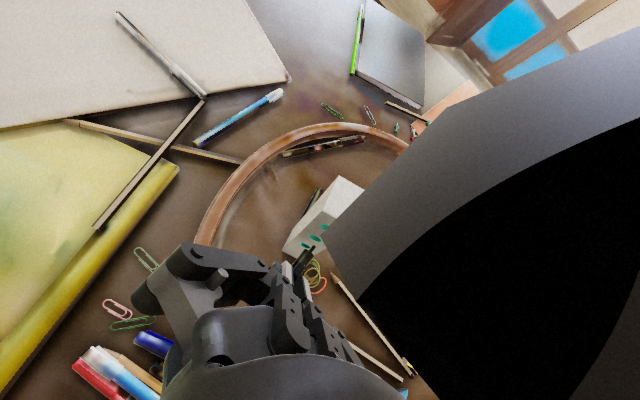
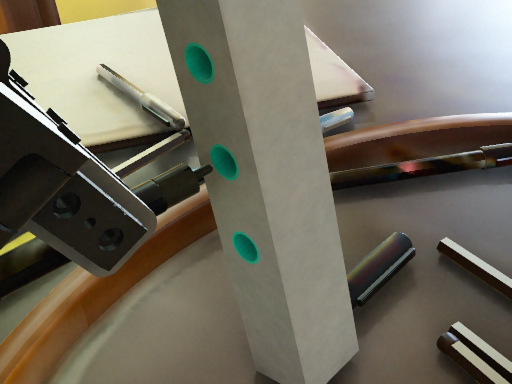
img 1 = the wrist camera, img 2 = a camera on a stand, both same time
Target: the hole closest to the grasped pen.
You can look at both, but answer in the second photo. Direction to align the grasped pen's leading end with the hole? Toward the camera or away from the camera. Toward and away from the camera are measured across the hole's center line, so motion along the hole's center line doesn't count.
away
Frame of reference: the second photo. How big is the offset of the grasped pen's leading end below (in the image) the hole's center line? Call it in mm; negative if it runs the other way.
-1
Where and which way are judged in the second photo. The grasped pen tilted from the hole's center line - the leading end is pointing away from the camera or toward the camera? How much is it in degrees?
toward, 12.7°
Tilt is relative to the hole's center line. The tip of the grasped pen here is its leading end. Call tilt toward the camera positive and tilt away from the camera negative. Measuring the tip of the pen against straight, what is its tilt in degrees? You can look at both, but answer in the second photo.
+12.7°
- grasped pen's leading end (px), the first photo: (314, 245)
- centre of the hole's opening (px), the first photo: (315, 238)
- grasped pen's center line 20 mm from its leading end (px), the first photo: (298, 266)
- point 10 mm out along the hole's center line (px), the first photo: (309, 249)
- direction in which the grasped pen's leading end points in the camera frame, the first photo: [0.59, -0.69, 0.42]
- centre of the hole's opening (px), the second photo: (224, 162)
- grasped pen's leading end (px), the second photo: (212, 166)
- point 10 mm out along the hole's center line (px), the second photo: (199, 177)
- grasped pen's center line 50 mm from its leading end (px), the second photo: (51, 249)
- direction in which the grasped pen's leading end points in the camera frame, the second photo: [0.81, -0.45, 0.37]
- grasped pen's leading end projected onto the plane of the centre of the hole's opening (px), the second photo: (227, 157)
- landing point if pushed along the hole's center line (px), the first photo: (317, 239)
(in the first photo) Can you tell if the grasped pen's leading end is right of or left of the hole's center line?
right
